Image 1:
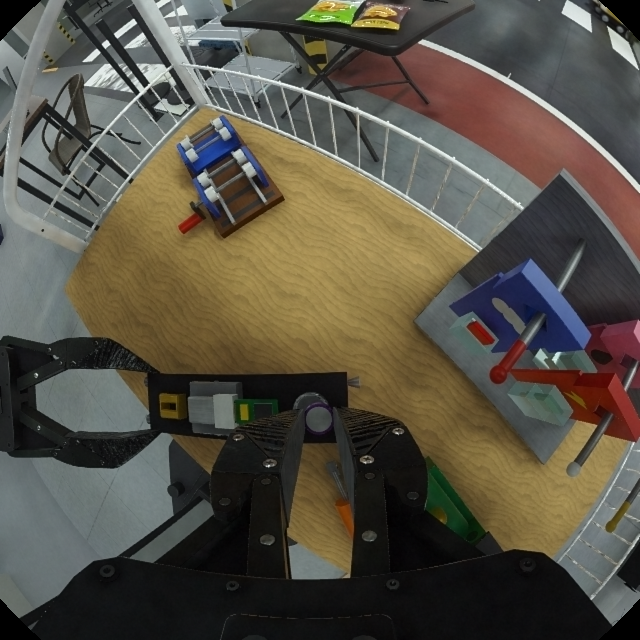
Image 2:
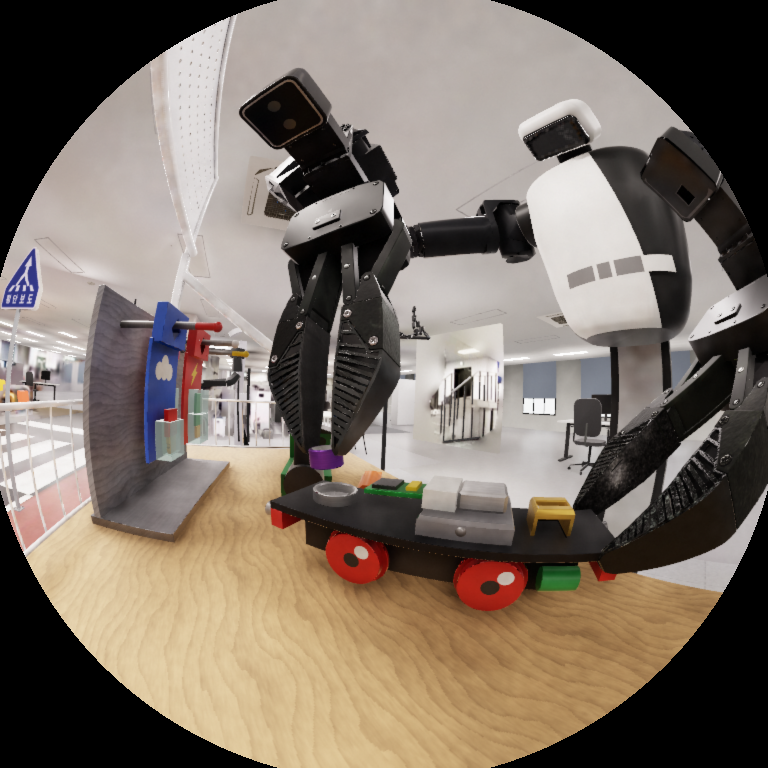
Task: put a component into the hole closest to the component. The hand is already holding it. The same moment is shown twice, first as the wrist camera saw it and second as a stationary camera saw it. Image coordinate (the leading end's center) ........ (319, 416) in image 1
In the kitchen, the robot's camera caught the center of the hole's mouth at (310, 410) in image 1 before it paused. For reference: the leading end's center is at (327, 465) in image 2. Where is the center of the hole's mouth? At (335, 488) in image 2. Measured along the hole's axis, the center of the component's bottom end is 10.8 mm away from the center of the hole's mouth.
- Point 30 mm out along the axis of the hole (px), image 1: (302, 419)
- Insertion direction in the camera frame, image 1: [0.11, 0.14, 0.98]
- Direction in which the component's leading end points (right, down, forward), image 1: [0.01, 0.19, 0.98]
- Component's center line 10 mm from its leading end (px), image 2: (325, 447)
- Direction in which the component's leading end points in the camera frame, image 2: [0.08, 1.00, -0.05]
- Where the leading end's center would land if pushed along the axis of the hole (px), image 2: (327, 485)
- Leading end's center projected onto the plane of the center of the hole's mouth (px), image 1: (321, 413)

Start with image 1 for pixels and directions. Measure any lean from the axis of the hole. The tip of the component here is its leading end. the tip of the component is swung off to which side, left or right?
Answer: left

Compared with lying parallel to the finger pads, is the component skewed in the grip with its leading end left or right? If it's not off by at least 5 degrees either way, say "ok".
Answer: ok

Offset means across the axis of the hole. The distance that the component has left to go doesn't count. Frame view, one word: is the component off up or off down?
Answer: down

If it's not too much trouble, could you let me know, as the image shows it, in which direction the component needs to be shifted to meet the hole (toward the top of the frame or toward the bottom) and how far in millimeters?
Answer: Toward the top of the frame, 1.9 mm

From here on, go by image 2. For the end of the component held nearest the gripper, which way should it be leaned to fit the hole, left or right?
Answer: right

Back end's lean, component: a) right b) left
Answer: b

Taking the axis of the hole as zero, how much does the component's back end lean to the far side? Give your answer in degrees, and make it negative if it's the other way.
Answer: +1.3
